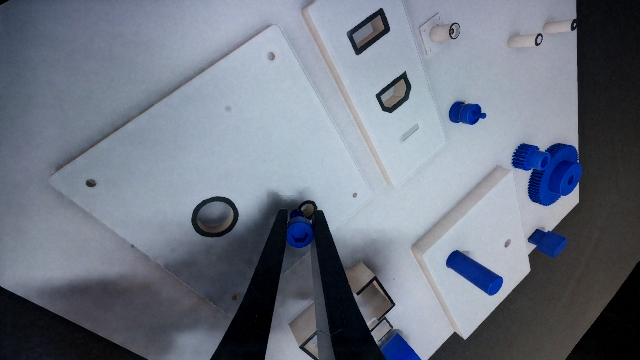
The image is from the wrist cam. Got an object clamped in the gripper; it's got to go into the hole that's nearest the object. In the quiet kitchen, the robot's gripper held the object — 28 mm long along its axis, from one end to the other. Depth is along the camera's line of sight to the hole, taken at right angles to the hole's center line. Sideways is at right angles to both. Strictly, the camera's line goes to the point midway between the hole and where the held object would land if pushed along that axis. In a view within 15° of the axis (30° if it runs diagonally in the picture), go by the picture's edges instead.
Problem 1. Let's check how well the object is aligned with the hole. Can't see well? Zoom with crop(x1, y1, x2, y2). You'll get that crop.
crop(260, 180, 360, 280)
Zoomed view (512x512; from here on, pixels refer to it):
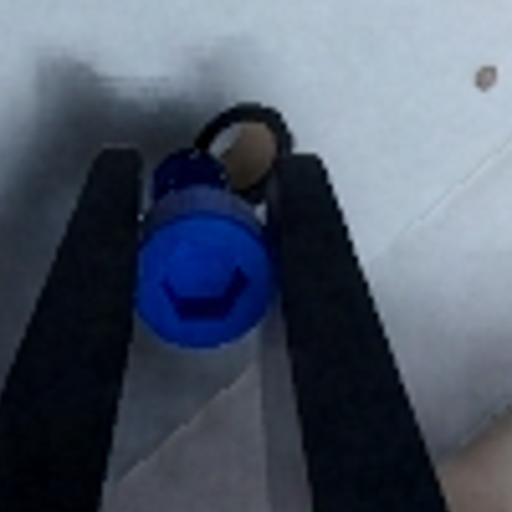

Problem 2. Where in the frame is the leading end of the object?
[189, 184]

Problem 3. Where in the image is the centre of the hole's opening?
[242, 158]

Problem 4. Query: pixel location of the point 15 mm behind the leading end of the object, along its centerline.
[194, 230]

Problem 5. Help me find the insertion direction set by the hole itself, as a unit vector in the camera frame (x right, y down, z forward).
[-0.44, -0.31, 0.84]

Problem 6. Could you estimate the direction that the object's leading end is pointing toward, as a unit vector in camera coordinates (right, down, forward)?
[-0.11, -0.18, 0.98]

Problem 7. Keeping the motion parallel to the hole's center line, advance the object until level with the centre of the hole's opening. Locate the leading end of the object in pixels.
[180, 174]

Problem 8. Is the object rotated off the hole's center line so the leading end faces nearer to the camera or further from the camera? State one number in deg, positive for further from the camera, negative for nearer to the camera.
20

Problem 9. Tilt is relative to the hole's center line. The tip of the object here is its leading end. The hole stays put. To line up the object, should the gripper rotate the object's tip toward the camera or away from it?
Rotate the tip 20° toward the camera.

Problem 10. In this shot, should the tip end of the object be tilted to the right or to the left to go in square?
It should be tilted to the left.
